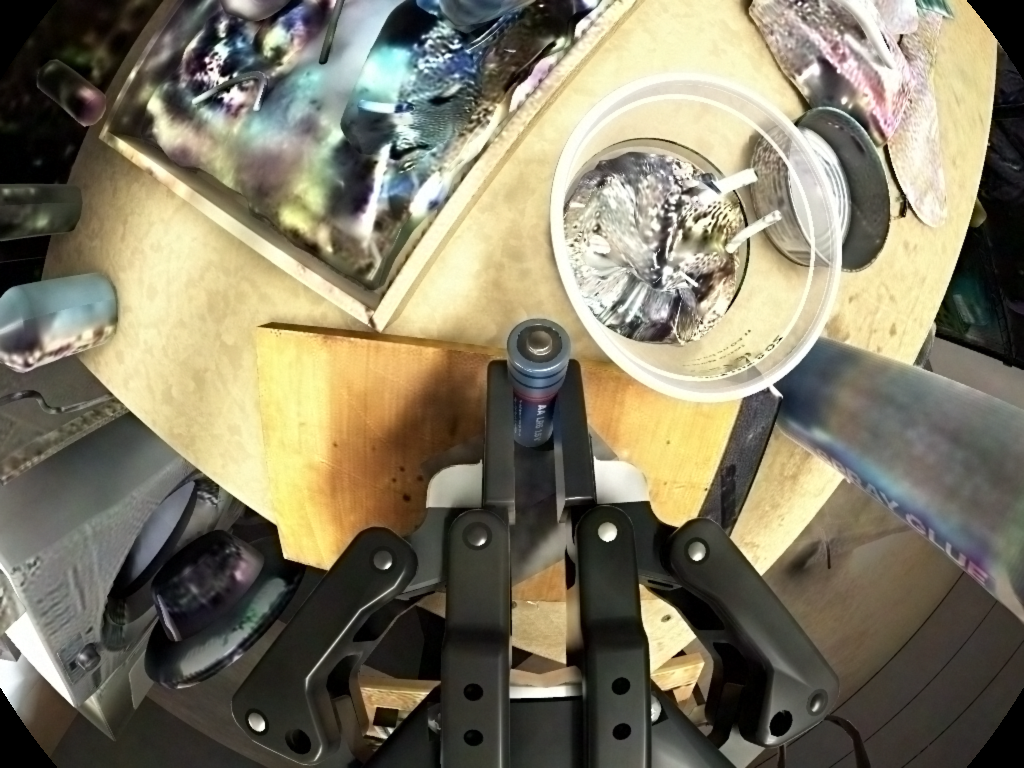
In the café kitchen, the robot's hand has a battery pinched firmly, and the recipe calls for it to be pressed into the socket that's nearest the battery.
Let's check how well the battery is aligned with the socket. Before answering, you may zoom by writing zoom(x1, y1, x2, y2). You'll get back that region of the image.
zoom(400, 260, 640, 500)
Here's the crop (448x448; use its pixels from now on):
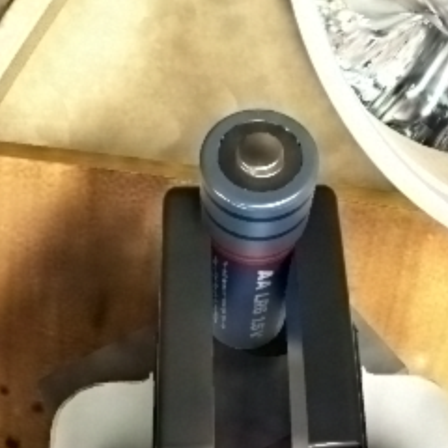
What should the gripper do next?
Swing the battery's rear end 8° left and 21° to the far side, pivoting on its leading end. Shift the battery 4 mm right and 2 mm to the near side. Then slide it straight in.
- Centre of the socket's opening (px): (272, 321)
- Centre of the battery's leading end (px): (244, 312)
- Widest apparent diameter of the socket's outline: 87 px
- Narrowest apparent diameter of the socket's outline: 66 px
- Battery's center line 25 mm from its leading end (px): (250, 248)
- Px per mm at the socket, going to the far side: 4.4
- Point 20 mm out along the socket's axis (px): (254, 239)
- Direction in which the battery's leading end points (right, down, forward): [0.01, 0.46, 0.89]
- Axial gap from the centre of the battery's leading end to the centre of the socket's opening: 2 mm
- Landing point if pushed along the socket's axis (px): (246, 321)
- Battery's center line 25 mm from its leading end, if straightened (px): (216, 204)
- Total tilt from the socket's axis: 22°
